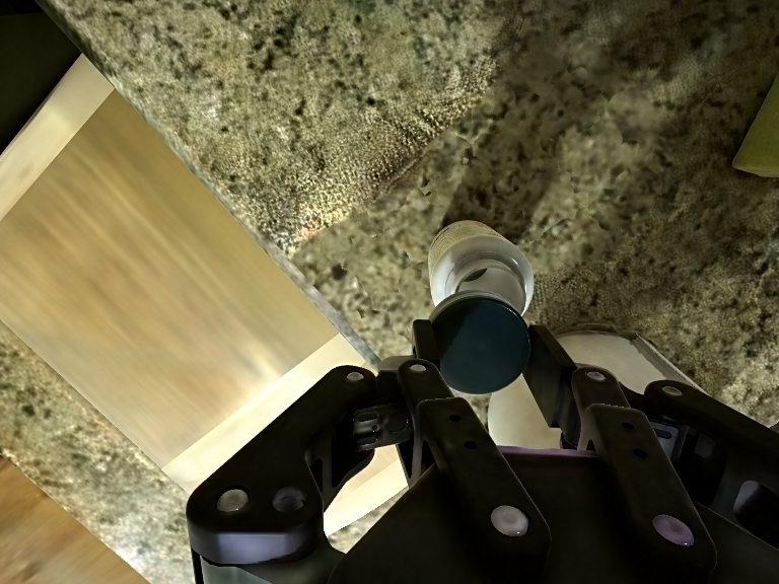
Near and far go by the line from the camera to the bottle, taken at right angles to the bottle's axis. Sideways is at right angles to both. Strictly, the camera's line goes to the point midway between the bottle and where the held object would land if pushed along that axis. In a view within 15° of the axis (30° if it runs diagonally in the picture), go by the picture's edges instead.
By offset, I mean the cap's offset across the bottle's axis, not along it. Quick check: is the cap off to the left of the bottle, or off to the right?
It's off to the left.
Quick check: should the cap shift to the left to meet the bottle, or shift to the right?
It should shift to the right.
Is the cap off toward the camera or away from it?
away
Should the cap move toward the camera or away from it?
toward
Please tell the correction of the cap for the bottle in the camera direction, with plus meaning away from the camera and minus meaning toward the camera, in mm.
-5.5 mm
